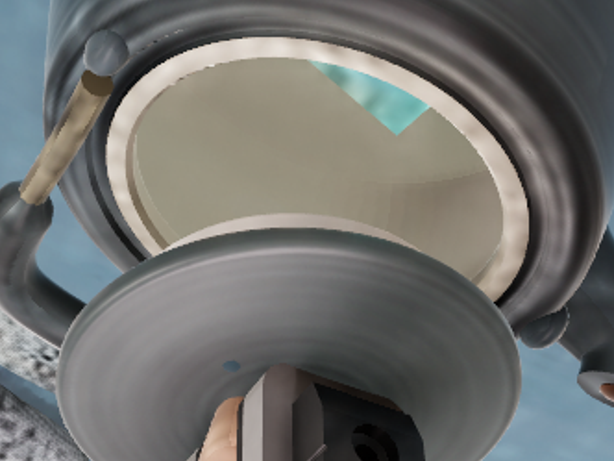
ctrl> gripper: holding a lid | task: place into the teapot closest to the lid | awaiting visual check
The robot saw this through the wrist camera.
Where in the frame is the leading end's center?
[291, 335]
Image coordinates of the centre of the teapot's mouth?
[314, 213]
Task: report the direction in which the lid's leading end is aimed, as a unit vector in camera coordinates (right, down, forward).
[-0.06, -0.76, 0.65]
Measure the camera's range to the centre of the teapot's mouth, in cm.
15.9 cm
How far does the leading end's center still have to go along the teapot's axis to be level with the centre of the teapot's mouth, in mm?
12.8 mm
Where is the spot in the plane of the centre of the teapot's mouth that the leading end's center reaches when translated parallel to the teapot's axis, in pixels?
[311, 266]
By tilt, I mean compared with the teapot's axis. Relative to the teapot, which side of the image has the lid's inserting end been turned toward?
Left
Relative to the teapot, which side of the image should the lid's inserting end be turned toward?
Right
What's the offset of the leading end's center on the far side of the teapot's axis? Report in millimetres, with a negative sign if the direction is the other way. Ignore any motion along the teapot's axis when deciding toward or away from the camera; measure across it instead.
11.4
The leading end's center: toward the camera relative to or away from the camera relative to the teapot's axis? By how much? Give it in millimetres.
away, 11.4 mm
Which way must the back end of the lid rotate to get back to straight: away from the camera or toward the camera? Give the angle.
Away from the camera, 6°
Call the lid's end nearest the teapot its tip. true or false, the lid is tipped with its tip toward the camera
false
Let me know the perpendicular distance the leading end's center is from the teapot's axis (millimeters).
11.5 mm
